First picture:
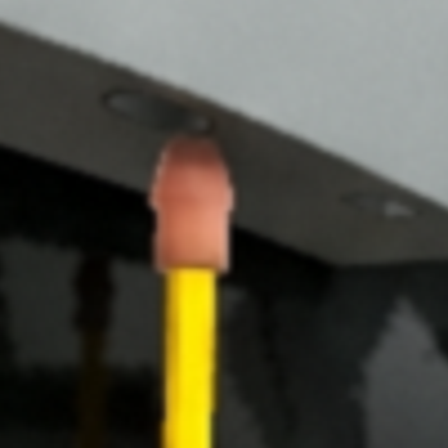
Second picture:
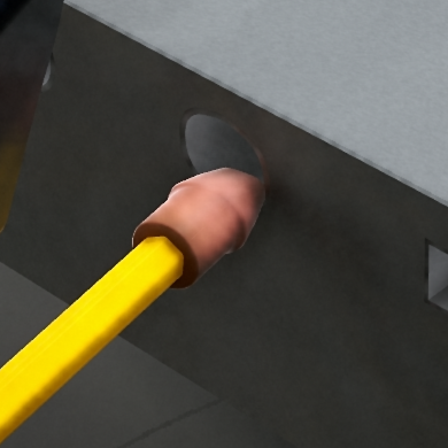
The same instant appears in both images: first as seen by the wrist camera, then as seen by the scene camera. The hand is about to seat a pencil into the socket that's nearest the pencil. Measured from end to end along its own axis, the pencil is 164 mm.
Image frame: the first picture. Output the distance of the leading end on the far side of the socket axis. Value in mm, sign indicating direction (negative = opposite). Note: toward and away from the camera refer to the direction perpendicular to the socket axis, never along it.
+2.4

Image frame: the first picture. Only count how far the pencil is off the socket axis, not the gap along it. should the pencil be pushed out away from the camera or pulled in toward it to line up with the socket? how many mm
pulled in toward the camera, 2.4 mm

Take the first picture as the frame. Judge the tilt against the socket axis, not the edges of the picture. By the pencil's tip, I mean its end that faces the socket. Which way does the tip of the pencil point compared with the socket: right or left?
Left

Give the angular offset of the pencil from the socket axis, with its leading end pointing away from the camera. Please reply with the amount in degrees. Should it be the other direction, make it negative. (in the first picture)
-1

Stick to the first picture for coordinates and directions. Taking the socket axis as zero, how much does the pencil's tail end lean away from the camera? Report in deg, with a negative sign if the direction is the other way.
+1

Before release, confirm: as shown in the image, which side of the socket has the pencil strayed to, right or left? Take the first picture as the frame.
Right

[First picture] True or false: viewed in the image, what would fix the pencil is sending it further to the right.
False
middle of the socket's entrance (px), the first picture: [158, 113]
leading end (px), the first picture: [192, 140]
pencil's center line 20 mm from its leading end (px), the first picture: [191, 257]
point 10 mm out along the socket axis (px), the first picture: [145, 168]
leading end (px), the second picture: [244, 183]
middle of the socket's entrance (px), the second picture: [224, 159]
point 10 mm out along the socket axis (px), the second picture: [178, 189]
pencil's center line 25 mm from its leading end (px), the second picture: [153, 265]
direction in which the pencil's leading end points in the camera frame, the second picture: [0.53, -0.50, 0.69]
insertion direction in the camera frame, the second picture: [0.69, -0.47, 0.55]
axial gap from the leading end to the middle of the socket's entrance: 2.5 mm
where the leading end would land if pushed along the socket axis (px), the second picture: [256, 175]
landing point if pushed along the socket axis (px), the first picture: [195, 126]
